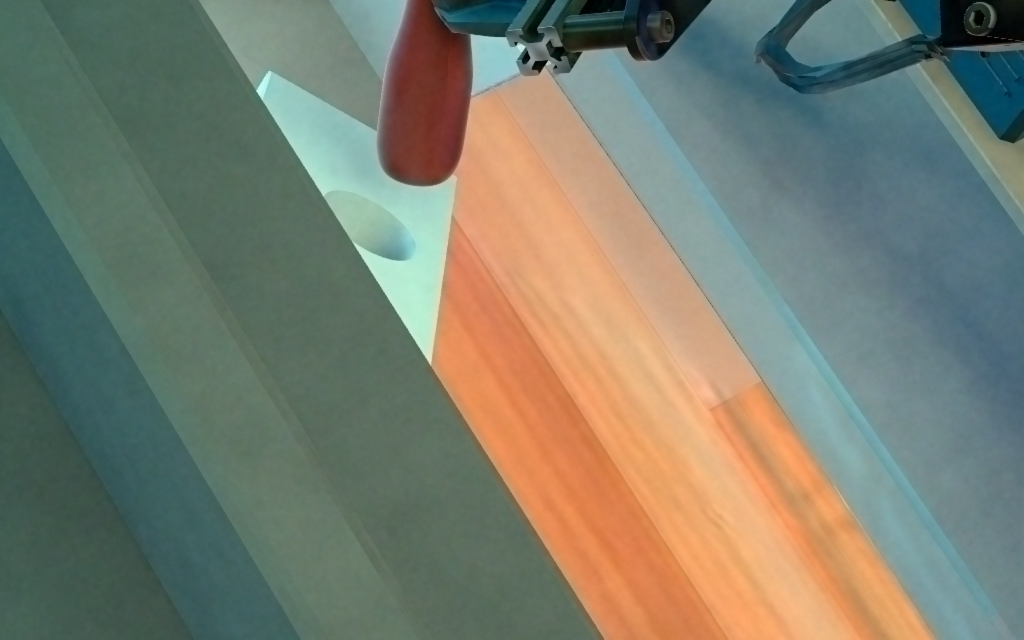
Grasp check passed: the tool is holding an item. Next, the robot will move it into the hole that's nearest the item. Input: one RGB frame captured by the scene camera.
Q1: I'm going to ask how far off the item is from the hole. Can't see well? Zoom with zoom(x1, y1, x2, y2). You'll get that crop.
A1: zoom(230, 0, 620, 390)
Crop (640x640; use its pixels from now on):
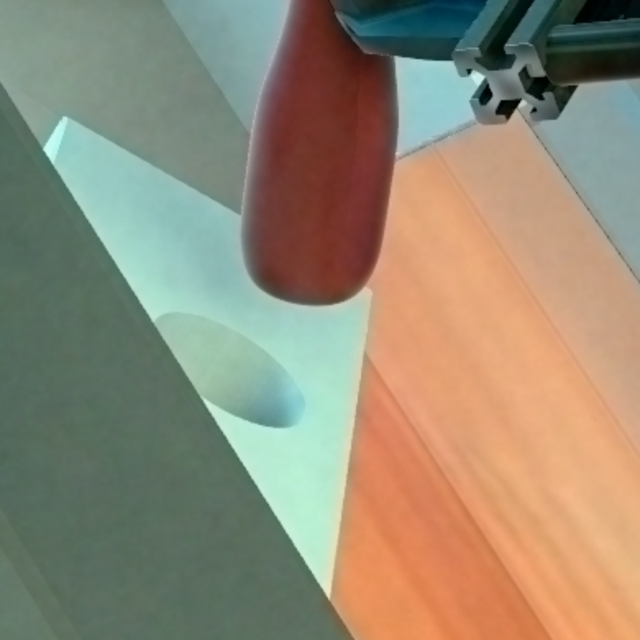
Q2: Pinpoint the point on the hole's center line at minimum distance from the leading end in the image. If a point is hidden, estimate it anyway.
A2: [279, 293]
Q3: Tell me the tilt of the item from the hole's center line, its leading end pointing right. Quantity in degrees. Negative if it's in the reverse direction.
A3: 22
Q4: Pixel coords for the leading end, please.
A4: [305, 280]
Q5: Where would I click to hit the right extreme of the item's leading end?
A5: [364, 295]
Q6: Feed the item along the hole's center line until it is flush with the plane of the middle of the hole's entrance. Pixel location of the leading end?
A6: [255, 355]
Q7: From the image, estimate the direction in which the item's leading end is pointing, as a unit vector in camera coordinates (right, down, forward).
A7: [-0.14, 0.84, 0.53]
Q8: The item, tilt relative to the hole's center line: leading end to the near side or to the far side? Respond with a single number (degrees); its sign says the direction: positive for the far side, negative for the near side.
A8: 8
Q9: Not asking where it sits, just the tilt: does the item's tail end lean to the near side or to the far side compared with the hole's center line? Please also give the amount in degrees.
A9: 8 degrees to the near side
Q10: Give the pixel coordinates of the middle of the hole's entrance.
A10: [229, 369]
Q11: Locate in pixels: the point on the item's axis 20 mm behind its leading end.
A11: [323, 146]
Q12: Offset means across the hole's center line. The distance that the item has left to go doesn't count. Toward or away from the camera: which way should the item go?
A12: Toward the camera
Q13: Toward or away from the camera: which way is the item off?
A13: Away from the camera
